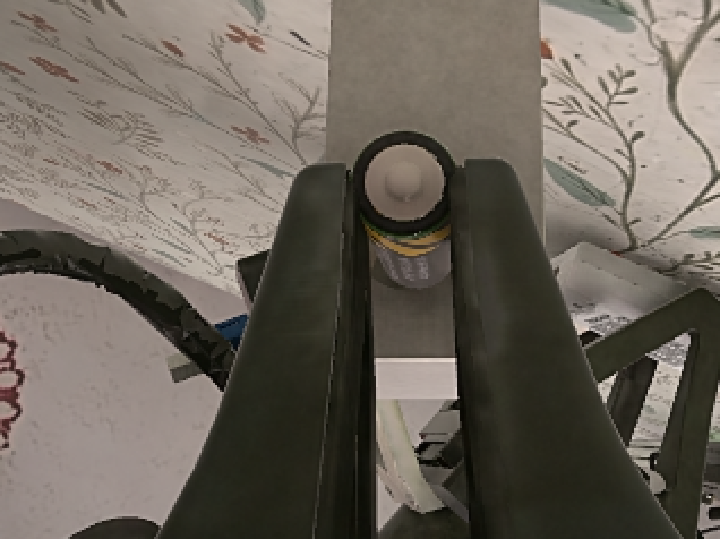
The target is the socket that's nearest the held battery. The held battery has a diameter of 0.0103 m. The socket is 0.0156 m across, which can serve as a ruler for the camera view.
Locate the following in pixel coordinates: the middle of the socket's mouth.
(409, 235)
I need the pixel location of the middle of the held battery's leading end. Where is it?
(418, 251)
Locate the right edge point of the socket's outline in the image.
(464, 226)
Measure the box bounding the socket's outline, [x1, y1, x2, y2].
[353, 182, 465, 290]
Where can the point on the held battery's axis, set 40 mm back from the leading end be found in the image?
(405, 189)
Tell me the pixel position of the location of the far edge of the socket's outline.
(400, 182)
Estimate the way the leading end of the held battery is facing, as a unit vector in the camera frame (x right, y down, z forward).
[-0.01, 0.18, 0.98]
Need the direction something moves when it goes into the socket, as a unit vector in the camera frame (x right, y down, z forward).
[0.00, 0.29, 0.96]
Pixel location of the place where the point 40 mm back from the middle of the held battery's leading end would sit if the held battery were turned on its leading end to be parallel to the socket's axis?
(401, 142)
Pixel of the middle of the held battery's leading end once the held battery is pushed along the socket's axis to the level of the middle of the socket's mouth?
(418, 254)
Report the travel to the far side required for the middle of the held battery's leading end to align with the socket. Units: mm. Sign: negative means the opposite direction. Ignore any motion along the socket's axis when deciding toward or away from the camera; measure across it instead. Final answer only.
2.8
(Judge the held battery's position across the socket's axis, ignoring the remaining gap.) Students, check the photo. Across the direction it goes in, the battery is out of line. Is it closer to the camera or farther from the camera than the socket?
Closer
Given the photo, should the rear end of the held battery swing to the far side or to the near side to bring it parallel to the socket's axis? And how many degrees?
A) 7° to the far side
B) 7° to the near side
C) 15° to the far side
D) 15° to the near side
A
